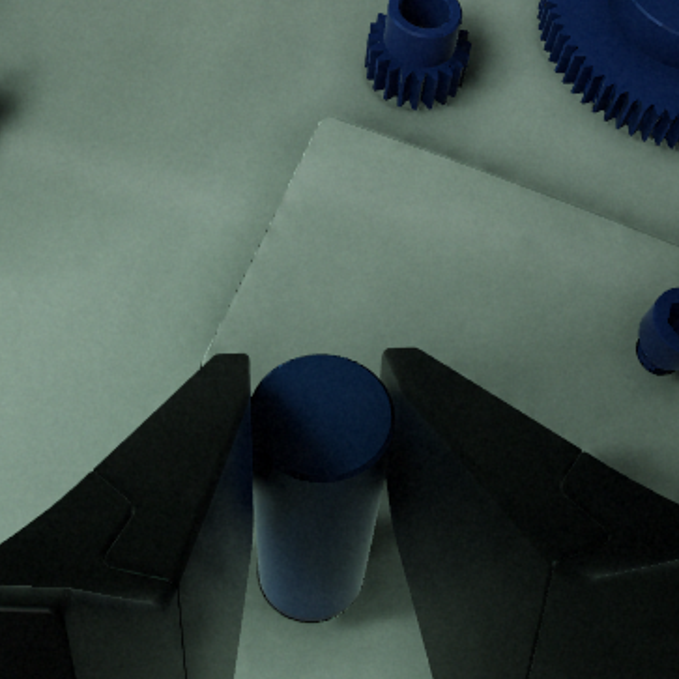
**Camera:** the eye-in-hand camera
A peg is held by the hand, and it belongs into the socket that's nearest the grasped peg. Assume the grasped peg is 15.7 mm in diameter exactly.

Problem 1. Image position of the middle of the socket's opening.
x=311, y=570
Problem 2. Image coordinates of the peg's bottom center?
x=311, y=573
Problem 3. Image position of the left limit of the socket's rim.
x=257, y=571
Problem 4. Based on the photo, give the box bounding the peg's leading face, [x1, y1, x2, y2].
[259, 525, 363, 622]
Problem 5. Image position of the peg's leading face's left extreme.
x=259, y=574
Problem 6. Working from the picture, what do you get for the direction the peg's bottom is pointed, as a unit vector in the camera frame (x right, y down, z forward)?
[0.06, 0.62, 0.78]
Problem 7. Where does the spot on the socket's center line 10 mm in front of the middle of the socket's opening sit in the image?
x=313, y=560
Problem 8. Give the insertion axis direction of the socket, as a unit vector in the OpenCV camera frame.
[0.05, 0.44, 0.90]
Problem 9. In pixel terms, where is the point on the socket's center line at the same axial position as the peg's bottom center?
x=312, y=563
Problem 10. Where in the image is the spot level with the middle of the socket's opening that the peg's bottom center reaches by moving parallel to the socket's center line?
x=309, y=579
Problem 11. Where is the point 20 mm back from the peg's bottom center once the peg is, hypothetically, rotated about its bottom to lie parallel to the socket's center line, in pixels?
x=317, y=552
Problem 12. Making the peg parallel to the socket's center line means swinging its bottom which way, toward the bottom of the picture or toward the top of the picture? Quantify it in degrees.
Up, 12 degrees
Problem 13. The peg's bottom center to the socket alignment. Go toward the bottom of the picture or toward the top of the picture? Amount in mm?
Up, 1.5 mm
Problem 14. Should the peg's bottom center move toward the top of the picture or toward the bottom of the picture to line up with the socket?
Up
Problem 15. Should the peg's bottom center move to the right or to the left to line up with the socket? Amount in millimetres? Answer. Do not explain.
Right, 0.3 mm
